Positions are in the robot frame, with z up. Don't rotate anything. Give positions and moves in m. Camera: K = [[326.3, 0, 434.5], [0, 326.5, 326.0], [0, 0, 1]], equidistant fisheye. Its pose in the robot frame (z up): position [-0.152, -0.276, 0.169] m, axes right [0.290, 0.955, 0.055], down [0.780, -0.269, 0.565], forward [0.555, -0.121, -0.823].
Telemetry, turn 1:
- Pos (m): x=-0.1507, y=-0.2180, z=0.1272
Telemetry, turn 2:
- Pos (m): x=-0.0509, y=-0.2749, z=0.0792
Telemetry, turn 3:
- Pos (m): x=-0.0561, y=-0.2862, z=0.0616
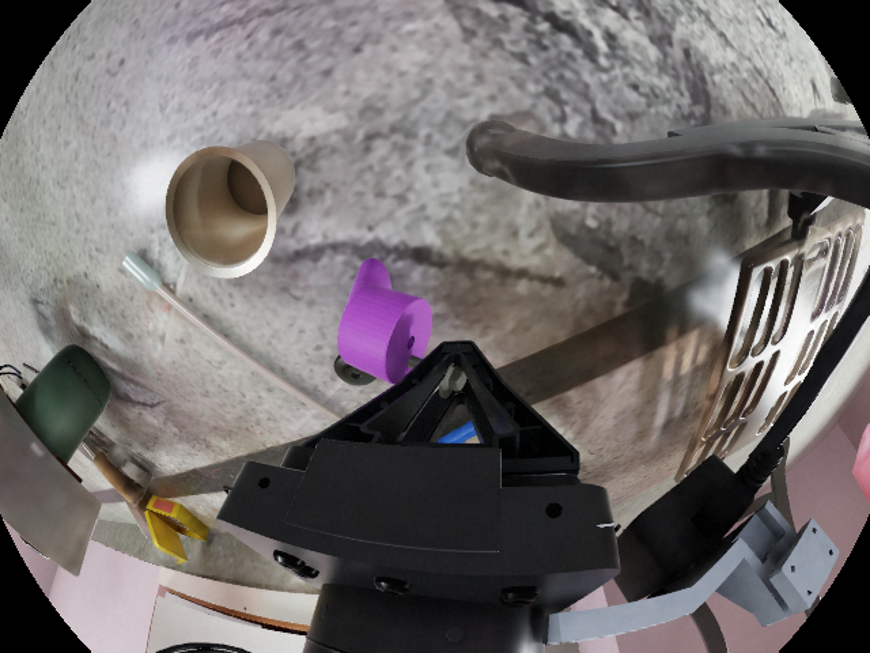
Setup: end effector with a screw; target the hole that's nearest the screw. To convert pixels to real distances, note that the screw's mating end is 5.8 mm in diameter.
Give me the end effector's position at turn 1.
x=-0.1507, y=-0.2180, z=0.1272
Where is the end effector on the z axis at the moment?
0.0616
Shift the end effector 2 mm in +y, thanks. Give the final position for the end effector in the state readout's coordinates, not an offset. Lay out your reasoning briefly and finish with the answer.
Now at x=-0.0561, y=-0.2862, z=0.0616
Move by x=0.0000, y=0.0020, z=0.0000
x: -0.0561 + 0.0000 = -0.0561
y: -0.2862 + 0.0020 = -0.2842
z: 0.0616 + 0.0000 = 0.0616
Final answer: x=-0.0561, y=-0.2842, z=0.0616
